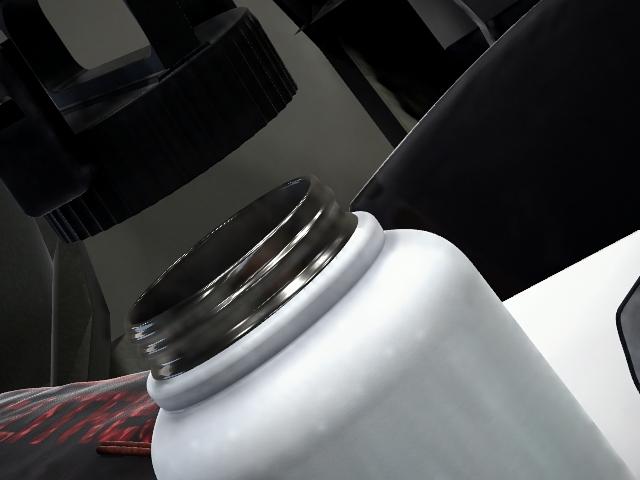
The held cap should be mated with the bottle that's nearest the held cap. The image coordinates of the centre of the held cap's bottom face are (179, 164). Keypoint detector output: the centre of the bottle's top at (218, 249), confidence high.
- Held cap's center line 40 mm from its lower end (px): (87, 25)
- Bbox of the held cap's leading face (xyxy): [62, 85, 298, 245]
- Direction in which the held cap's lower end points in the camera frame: [0.54, 0.82, 0.20]
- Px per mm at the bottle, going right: 4.3
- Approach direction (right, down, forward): [0.60, 0.78, 0.18]
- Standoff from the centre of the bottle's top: 19 mm
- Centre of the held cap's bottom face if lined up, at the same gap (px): (169, 187)
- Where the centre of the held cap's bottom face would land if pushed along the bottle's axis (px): (227, 224)

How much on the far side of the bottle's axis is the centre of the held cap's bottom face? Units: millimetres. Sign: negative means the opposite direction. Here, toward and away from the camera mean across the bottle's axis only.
22

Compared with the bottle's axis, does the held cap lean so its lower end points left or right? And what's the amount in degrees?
Left, 4 degrees

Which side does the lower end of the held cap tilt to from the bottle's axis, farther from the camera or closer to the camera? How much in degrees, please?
Farther, 1 degree
